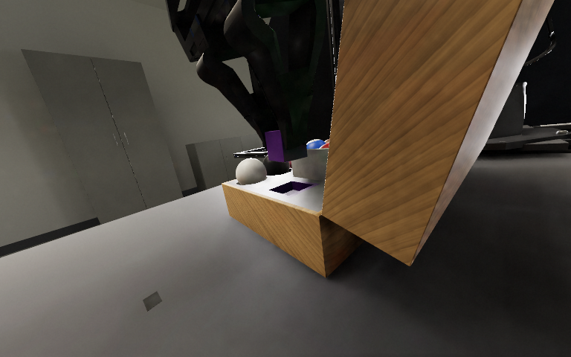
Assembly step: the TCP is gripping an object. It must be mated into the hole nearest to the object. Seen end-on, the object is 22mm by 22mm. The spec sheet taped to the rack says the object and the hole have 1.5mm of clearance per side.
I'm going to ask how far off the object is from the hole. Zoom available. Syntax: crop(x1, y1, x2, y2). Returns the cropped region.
crop(240, 110, 340, 210)
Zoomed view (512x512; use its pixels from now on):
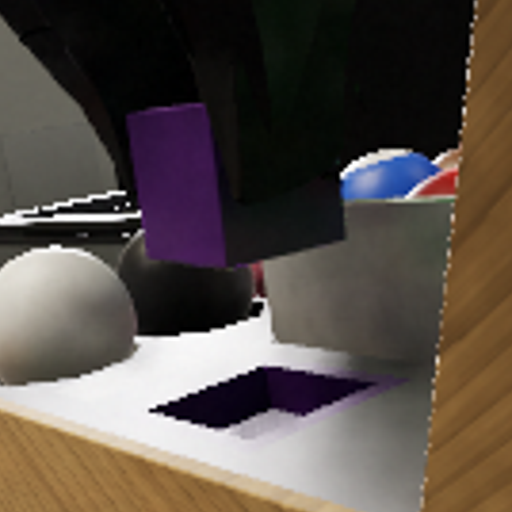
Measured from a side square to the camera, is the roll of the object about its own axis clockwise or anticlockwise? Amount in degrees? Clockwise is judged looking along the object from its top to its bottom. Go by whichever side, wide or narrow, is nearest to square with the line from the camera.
36 degrees anticlockwise
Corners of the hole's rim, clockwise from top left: [143, 410], [265, 364], [378, 384], [249, 440]
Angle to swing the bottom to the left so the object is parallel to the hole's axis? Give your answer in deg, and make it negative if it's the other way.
-2
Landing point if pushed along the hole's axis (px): [265, 385]
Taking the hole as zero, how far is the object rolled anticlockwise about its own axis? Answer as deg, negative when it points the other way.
-3
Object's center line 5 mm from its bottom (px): [241, 217]
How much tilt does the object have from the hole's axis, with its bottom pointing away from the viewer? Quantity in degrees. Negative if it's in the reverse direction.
0
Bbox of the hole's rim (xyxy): [143, 364, 378, 440]
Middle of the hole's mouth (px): [258, 397]
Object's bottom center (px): [245, 251]
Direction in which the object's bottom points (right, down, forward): [0.12, 0.96, 0.25]
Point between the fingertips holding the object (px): [255, 169]
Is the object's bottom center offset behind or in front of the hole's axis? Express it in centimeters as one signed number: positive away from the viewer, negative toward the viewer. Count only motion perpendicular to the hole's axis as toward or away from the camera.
+0.6
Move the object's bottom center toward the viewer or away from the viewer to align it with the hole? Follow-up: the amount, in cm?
0.6 cm toward
